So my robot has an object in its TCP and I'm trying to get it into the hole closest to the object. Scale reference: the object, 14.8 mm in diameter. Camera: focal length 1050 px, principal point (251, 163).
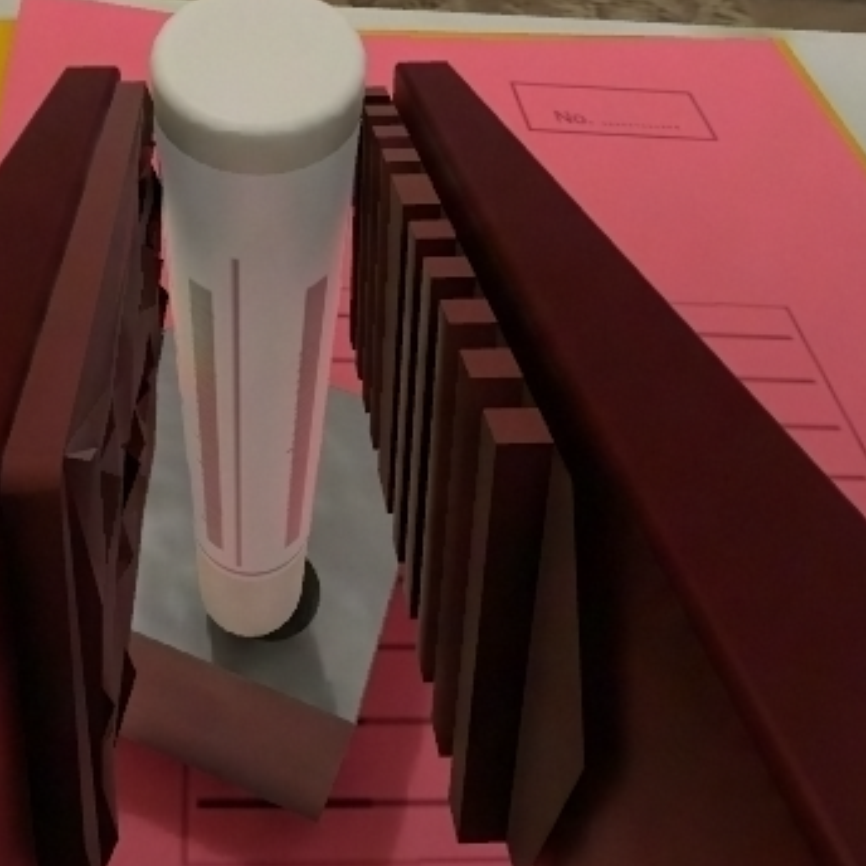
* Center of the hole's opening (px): (268, 588)
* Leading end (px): (250, 584)
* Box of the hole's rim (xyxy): [216, 539, 320, 640]
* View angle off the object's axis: 18°
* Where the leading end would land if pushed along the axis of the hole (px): (248, 598)
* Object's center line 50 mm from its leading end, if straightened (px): (286, 376)
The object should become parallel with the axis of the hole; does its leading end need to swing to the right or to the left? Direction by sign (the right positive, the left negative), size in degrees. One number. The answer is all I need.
-3
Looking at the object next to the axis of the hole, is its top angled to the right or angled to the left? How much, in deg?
Left, 3°
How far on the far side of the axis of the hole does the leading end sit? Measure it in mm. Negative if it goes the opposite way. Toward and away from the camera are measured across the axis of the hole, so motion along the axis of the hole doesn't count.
-2.2
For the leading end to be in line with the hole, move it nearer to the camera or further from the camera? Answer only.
Further
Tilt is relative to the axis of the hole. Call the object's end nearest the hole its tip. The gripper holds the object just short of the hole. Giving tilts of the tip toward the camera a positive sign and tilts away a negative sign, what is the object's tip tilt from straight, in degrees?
-8°
